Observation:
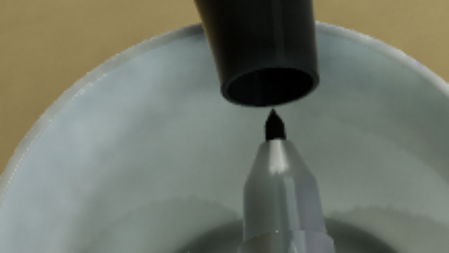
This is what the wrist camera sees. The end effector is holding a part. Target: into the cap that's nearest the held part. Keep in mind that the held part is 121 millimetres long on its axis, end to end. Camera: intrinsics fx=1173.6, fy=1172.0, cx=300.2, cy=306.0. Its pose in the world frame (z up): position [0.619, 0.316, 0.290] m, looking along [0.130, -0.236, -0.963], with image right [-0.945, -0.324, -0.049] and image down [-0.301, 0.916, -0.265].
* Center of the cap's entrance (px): (270, 86)
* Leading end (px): (272, 107)
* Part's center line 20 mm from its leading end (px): (283, 222)
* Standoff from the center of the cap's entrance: 2.9 mm
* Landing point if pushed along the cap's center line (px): (270, 91)
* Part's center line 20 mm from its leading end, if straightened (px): (285, 223)
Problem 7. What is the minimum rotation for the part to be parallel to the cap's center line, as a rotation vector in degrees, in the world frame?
[-1, -1, 1]
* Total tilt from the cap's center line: 2°
